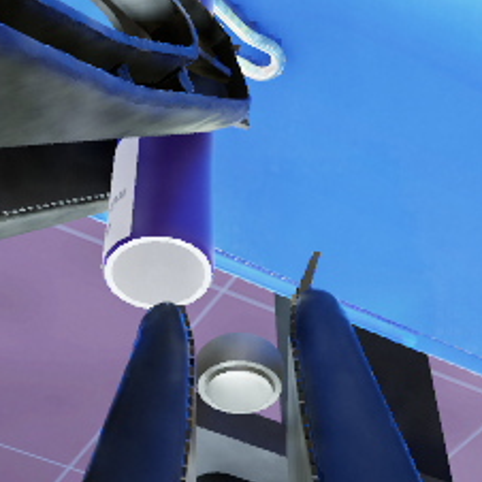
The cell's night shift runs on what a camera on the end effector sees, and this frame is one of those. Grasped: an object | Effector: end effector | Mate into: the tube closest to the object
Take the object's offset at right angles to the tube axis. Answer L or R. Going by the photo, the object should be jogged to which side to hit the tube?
L
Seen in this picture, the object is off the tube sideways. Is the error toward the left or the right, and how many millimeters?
Toward the right, 9 mm
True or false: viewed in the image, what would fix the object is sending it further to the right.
False
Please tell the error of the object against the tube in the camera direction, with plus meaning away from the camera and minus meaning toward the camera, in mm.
-4 mm
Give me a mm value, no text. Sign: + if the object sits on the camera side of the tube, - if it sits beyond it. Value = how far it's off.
4
